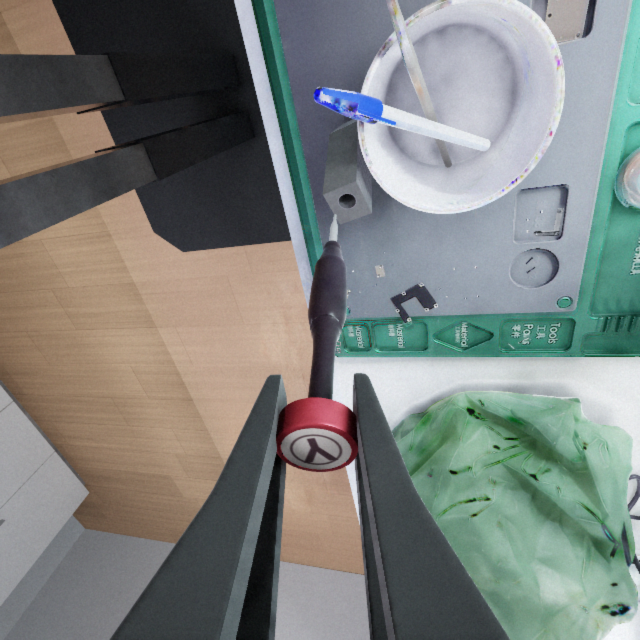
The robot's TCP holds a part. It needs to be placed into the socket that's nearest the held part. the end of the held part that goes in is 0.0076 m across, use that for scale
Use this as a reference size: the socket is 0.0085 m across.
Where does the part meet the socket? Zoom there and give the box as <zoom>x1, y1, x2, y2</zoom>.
<zoom>280, 180, 380, 280</zoom>
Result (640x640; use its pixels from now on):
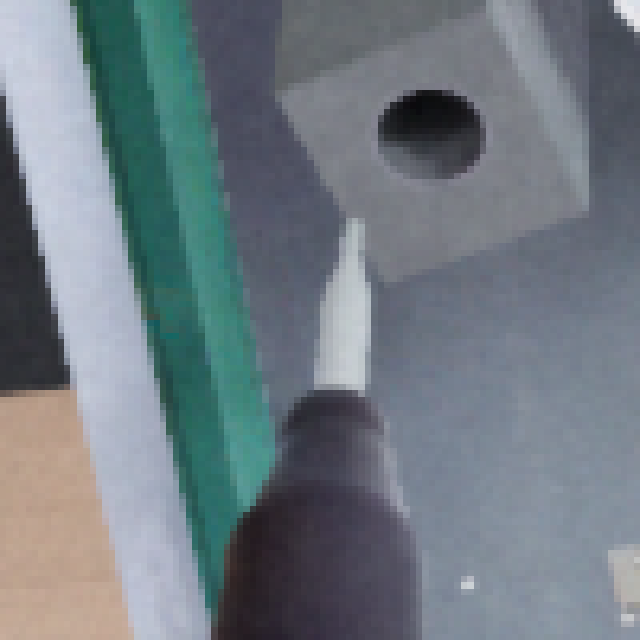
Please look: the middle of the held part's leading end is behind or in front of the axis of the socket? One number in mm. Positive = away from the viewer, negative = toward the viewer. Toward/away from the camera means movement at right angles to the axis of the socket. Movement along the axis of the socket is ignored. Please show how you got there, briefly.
Leading end at (353, 220), socket at (431, 136)
Gap along the axis ≈ 7.0 mm
Pushed straight in, it lands at (358, 163)
Its miss has a component of 30.5 px away from the viewer
Scale that way ≈ 10.94 px/mm
Offset = 30.5 / 10.94 = 2.8 mm
=> +2.8
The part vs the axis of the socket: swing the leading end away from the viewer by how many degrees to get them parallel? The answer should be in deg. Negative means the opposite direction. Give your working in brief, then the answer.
If it were straight, the part would be seen about 38° from end-on
It's seen about 23° from end-on
Its rear end leans 38 - 23 = 15° toward the viewer, so its leading end points away from the viewer
=> -15
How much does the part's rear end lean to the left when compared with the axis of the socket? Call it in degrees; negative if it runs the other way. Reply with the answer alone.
0
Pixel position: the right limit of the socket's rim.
(486, 139)
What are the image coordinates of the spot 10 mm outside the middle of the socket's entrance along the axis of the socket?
(426, 219)
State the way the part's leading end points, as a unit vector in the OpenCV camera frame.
[0.06, -0.61, 0.79]
